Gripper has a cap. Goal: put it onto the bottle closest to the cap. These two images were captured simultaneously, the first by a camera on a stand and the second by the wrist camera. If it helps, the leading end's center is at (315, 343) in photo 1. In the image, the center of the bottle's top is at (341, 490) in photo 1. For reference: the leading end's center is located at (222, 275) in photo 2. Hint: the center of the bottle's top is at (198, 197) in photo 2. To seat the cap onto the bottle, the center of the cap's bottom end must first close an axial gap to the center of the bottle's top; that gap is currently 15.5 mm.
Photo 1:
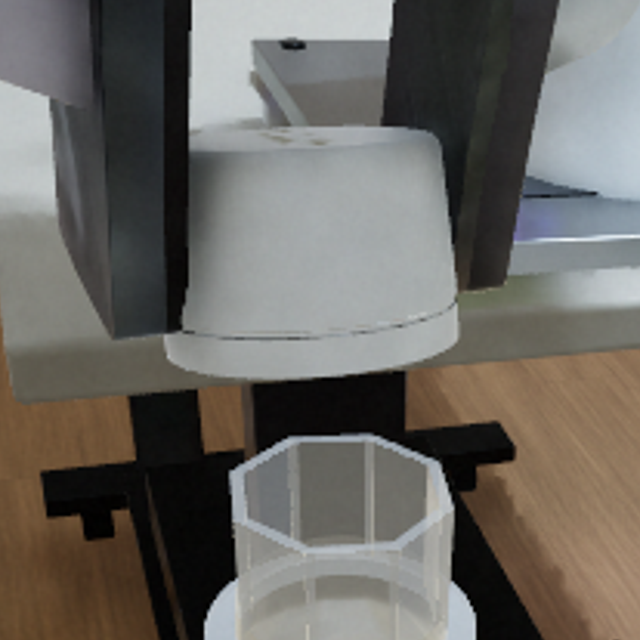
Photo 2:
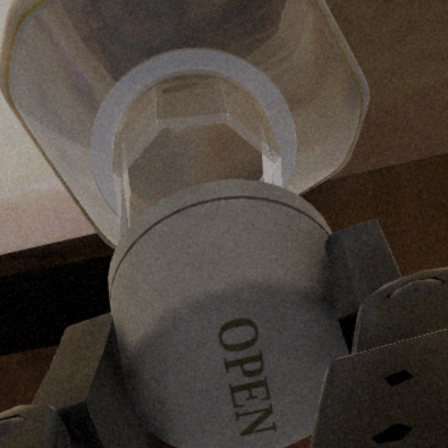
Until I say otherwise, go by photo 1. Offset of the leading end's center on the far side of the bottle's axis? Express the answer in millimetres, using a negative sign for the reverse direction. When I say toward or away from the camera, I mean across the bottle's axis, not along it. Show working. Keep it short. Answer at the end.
Photo 1: leading end at (315, 343), bottle at (341, 490)
Photo 2: leading end at (222, 275), bottle at (198, 197)
Let g be the gap along the axis, d the offset away from photo 1's camera, and s the offset to the right in photo 1
s ≈ -2.6 mm
In photo 1 it looks 15.8 mm out along the axis: 0.84 g + 0.54 d + 0.01 s = 15.8
In photo 2 it looks 10.7 mm out along the axis: 0.36 g + 0.92 d - 0.11 s = 10.7
Solving: g = 15.5 mm, d = 5.3 mm
So: 5.3

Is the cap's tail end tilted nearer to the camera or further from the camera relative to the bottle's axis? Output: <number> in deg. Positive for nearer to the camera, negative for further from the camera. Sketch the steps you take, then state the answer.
If it were straight, the cap would be seen about 63° from end-on
It's seen about 77° from end-on
Its tail end leans 77 - 63 = 14° further from the camera, so its leading end points nearer to the camera
So: -14

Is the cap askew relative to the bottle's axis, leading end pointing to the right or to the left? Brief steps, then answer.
Leading end at (315, 343)
20 mm back along its center line: (294, 148)
If it were straight, that would be at (311, 159)
The difference has a component of 17.0 px to the left
At about 10.19 px/mm, that's 17.0 / 10.19 = 1.7 mm
Its tail end leans asin(1.7 / 20) = 5° that way, so its leading end points to the right
So: right
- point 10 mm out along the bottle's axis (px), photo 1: (341, 412)
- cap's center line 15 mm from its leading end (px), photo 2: (239, 348)
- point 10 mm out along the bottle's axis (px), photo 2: (202, 224)
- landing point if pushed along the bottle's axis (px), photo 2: (216, 230)
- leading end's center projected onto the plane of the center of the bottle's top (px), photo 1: (318, 466)
